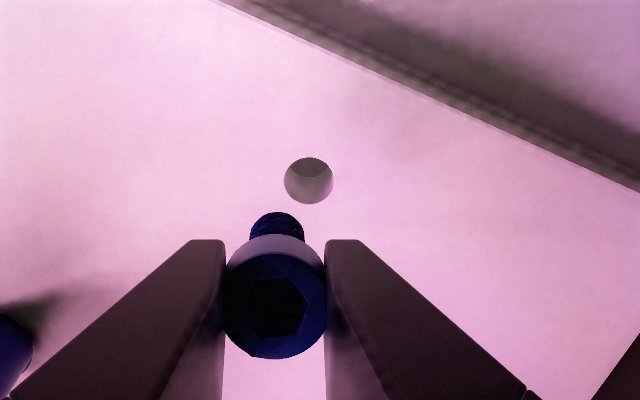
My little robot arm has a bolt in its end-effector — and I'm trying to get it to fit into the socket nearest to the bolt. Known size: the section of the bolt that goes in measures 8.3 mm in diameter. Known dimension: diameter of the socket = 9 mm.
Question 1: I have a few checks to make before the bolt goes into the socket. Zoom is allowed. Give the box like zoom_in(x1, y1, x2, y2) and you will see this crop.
zoom_in(140, 60, 480, 400)
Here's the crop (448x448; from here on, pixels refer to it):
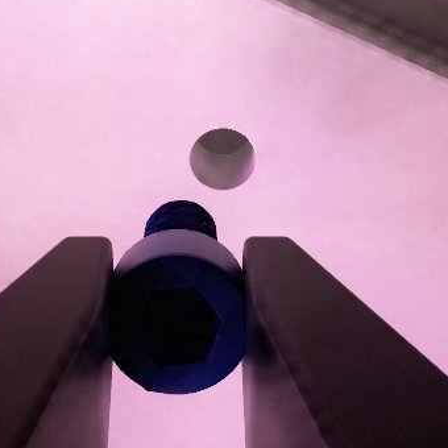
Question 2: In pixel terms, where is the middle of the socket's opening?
(223, 159)
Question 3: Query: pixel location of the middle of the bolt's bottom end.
(180, 233)
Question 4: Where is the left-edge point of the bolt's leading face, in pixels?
(144, 232)
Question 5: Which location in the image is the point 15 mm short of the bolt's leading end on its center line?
(177, 274)
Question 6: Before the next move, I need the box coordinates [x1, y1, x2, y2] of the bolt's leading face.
[145, 198, 216, 267]
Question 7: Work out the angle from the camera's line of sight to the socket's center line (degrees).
21
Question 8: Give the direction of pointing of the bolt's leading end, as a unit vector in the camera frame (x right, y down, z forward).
[-0.04, -0.22, 0.97]
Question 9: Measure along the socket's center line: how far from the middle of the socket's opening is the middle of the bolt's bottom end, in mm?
23 mm
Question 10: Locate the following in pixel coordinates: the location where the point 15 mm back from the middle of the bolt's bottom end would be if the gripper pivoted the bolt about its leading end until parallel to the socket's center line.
(175, 297)
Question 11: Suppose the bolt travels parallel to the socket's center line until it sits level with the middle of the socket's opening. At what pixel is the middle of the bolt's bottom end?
(187, 160)
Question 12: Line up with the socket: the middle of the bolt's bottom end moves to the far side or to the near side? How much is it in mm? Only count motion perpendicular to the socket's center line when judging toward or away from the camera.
0 mm
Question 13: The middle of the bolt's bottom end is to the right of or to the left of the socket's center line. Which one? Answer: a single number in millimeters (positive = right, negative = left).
-5
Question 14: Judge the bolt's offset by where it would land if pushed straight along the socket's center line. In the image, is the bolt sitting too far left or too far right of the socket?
Left
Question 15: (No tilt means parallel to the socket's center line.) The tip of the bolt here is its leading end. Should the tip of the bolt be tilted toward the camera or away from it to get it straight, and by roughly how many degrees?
Toward the camera, 10°
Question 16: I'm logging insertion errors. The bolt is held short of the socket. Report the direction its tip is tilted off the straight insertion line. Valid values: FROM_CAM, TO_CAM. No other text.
FROM_CAM
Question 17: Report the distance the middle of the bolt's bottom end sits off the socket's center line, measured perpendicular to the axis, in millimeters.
5
